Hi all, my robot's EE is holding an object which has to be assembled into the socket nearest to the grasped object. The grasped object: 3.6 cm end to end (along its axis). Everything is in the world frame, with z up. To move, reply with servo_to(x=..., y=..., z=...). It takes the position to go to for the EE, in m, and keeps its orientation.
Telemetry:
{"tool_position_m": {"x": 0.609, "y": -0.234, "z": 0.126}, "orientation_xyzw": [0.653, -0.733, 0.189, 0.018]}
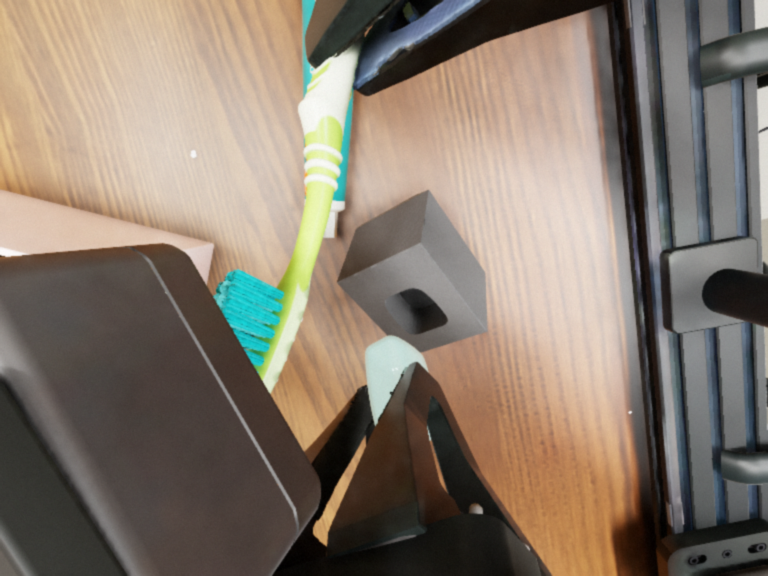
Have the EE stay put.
servo_to(x=0.609, y=-0.234, z=0.126)
